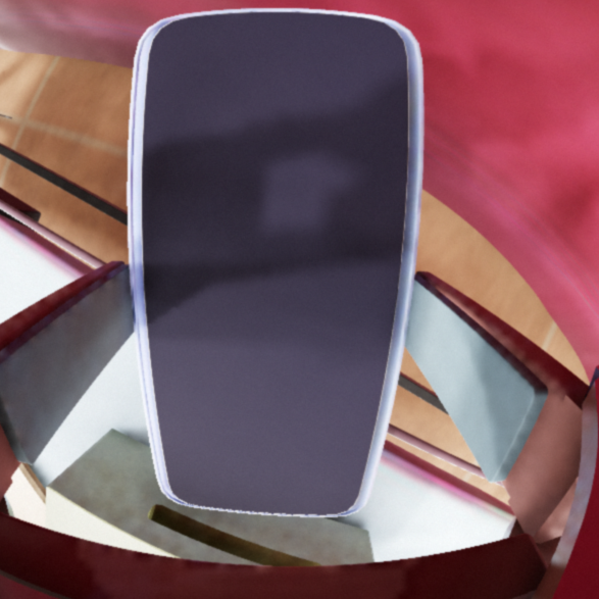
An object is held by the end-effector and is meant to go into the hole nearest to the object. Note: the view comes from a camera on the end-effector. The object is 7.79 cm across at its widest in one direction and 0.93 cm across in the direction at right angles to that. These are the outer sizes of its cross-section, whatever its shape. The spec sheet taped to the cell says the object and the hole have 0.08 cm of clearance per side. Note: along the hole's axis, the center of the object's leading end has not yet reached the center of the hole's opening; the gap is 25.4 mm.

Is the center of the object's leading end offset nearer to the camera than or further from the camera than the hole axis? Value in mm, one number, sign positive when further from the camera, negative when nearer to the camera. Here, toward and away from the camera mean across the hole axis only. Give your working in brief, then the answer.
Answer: Leading end at [262, 508], hole at [238, 547]
Gap along the axis ≈ 25.4 mm
Pushed straight in, it lands at [240, 547]
Its miss has a component of 0.5 px further from the camera
Scale that way ≈ 1.65 px/mm
Offset = 0.5 / 1.65 = 0.3 mm
So: +0.3
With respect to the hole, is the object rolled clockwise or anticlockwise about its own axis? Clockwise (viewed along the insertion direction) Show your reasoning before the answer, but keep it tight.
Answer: Across its leading end, its midline runs from [178, 499] to [348, 510]
Matched to the hole, that would run from [180, 494] to [348, 515]
So it's rolled about 4° anticlockwise
So: anticlockwise
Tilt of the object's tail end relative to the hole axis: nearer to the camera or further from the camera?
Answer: nearer
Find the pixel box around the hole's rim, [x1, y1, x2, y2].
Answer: [148, 504, 324, 581]
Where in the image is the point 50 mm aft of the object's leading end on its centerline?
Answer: [265, 398]
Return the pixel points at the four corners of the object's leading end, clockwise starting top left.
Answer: [181, 491], [347, 503], [349, 519], [175, 506]
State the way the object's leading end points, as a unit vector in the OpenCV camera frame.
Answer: [-0.03, 0.95, 0.31]
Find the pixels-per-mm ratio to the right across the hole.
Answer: 2.4
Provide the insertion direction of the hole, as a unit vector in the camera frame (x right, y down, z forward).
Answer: [-0.37, 0.91, 0.19]
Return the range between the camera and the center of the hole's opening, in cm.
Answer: 15.7 cm
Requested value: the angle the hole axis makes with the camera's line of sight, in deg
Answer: 43 degrees
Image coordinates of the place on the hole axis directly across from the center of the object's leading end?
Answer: [260, 508]
